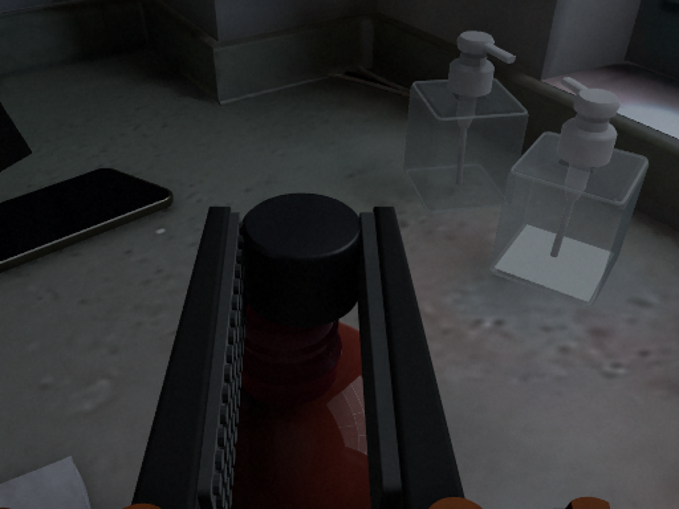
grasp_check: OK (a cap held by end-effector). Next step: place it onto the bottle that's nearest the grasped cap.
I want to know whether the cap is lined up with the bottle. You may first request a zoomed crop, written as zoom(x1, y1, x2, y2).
zoom(120, 170, 370, 420)
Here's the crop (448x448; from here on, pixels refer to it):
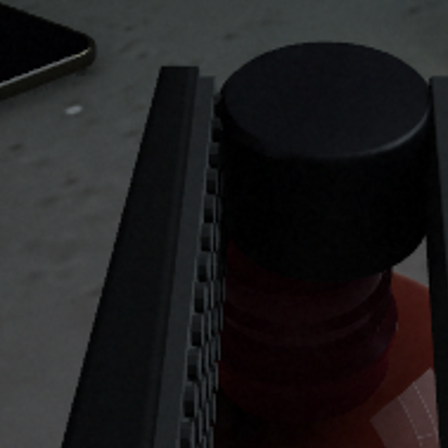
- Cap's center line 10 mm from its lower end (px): (327, 152)
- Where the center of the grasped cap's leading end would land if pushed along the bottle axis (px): (328, 229)
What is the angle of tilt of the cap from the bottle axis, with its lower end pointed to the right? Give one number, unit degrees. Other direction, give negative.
-1
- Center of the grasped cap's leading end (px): (327, 215)
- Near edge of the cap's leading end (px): (331, 284)
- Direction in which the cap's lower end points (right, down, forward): [-0.03, 0.81, 0.59]
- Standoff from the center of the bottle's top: 2.4 mm
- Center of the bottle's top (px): (297, 240)
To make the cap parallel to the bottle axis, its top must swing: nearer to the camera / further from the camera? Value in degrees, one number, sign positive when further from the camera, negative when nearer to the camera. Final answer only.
0
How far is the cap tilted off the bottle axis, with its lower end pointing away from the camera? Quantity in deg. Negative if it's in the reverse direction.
0
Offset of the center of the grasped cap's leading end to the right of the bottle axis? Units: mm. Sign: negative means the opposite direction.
4.0
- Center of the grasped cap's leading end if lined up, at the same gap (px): (296, 225)
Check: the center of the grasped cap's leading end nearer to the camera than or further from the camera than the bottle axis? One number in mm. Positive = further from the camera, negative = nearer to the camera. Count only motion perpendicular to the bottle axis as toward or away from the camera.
1.8
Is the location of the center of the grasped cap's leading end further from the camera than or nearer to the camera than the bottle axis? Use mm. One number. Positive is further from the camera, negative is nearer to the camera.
1.8
